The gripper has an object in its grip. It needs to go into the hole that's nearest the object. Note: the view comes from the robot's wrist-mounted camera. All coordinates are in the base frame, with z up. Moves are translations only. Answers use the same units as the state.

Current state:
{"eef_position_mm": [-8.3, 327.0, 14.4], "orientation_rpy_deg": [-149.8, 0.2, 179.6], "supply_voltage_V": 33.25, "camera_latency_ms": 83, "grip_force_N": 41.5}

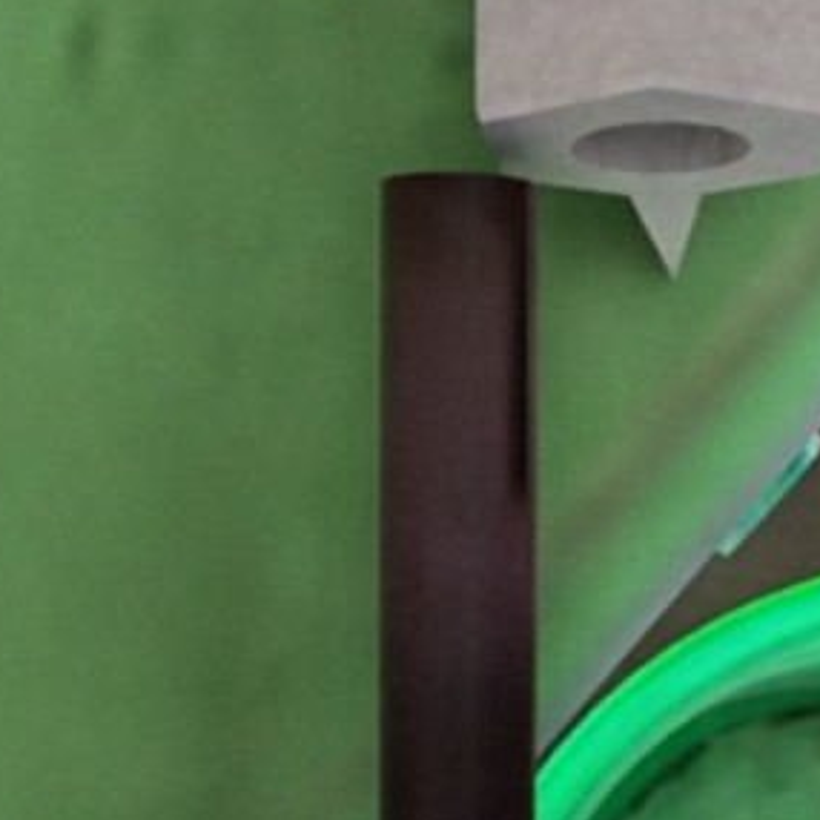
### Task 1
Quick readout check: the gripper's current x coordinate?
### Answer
-8.3 mm
